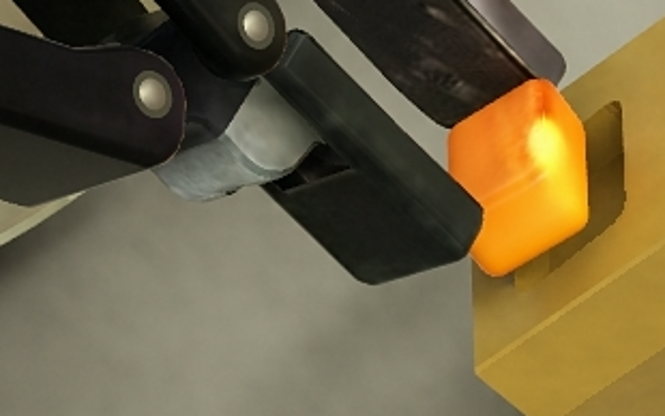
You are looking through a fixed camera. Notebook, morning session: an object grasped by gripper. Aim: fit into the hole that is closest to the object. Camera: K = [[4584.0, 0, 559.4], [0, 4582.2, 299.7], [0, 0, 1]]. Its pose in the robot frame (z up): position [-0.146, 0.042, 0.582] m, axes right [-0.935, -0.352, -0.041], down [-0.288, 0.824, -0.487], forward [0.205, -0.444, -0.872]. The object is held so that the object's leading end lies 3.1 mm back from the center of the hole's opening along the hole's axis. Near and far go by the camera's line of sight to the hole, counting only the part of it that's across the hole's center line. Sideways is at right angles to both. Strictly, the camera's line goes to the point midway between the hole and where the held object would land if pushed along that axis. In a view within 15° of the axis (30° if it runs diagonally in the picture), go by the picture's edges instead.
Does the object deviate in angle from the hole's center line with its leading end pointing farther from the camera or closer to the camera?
farther
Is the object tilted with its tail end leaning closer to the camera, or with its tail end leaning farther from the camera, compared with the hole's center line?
closer
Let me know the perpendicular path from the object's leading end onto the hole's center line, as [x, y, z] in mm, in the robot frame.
[0.2, -4.1, -0.2]
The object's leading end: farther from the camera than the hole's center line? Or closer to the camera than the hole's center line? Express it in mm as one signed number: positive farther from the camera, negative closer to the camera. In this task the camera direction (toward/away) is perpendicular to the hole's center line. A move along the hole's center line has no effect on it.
-2
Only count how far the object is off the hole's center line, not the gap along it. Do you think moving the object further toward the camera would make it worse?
Yes
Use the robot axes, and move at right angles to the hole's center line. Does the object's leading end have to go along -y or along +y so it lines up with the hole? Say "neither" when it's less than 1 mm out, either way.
-y
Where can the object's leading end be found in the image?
(543, 207)
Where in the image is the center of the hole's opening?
(568, 195)
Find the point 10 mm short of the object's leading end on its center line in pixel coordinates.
(502, 158)
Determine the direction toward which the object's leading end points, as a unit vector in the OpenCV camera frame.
[0.53, 0.62, 0.58]
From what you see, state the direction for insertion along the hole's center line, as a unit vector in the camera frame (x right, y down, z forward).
[0.66, 0.55, 0.51]
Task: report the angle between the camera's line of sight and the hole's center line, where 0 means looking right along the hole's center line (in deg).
60.3
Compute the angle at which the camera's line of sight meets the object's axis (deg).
55.4
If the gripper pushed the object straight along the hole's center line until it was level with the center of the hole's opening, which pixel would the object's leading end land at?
(559, 220)
